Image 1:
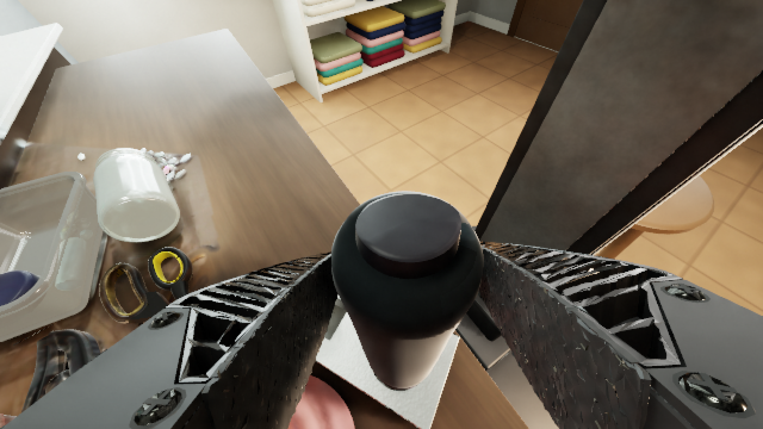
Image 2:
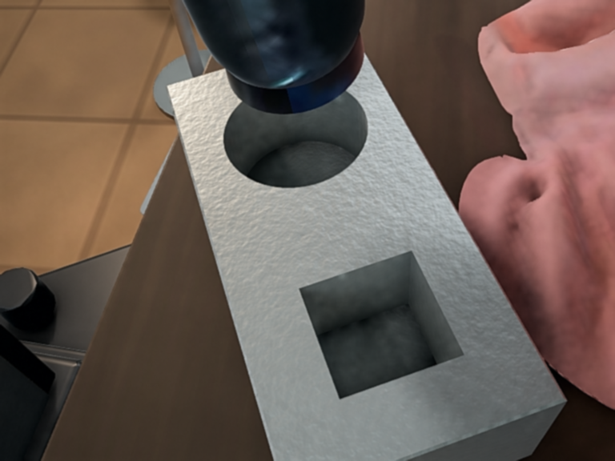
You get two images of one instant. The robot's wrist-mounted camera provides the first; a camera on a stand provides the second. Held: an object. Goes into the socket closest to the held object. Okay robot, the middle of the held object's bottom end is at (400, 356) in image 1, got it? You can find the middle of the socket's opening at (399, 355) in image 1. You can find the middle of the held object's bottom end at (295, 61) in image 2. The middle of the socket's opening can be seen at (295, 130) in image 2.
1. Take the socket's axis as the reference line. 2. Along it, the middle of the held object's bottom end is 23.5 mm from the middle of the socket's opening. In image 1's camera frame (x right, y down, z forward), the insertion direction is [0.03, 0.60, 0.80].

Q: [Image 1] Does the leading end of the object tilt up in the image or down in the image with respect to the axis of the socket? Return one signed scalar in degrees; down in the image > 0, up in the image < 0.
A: 7
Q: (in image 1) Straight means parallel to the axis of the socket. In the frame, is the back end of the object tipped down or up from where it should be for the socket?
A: up
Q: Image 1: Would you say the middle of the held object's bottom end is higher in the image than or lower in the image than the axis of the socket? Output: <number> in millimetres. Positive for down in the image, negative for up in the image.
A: 4
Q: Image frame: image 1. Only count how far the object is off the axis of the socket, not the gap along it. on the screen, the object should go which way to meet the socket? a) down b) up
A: b
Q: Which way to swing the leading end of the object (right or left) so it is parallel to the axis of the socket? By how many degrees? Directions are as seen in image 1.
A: Left, 1 deg
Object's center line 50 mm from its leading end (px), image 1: (401, 328)
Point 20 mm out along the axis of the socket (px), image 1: (399, 350)
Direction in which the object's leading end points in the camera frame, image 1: [0.04, 0.69, 0.73]
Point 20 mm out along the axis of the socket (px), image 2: (286, 79)
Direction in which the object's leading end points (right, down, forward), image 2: [0.17, 0.47, 0.86]
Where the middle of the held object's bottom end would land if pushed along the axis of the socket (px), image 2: (304, 122)
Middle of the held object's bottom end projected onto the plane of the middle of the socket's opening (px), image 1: (399, 362)
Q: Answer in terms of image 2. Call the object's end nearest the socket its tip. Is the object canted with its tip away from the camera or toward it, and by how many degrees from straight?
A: Tip away from the camera, 5°
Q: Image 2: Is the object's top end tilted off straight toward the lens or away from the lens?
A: Toward the lens, 5 degrees.
